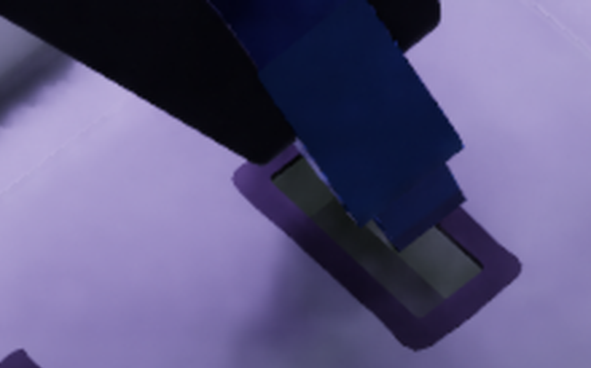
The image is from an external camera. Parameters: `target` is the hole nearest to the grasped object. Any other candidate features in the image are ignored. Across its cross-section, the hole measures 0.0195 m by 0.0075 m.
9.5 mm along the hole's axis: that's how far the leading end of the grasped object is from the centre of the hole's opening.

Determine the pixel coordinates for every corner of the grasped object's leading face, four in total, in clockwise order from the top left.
[276, 97], [341, 46], [467, 200], [398, 253]
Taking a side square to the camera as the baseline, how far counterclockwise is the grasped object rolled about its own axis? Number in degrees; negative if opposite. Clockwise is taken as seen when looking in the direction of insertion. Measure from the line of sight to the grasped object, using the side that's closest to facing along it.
6
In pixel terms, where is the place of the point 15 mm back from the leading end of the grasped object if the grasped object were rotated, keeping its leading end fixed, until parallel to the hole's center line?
[367, 29]
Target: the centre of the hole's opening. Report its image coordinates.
[374, 221]
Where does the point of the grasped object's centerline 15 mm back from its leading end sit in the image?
[315, 60]
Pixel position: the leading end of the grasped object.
[369, 147]
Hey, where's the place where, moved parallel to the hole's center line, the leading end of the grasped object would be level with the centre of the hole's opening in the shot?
[370, 212]
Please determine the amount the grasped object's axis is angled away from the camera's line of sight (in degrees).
30
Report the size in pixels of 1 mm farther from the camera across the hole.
10.1
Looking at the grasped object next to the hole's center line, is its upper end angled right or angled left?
left
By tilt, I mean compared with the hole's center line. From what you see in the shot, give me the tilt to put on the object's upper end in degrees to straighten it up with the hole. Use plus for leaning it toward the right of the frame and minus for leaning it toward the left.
15°
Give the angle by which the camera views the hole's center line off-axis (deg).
33
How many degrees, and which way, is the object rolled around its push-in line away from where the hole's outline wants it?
9° clockwise.
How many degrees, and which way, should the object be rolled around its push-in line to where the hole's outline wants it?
9° counterclockwise.
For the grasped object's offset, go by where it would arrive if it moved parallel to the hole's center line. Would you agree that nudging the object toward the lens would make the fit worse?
No
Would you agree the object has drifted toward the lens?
No
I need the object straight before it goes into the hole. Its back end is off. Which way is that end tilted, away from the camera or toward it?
Toward the camera.
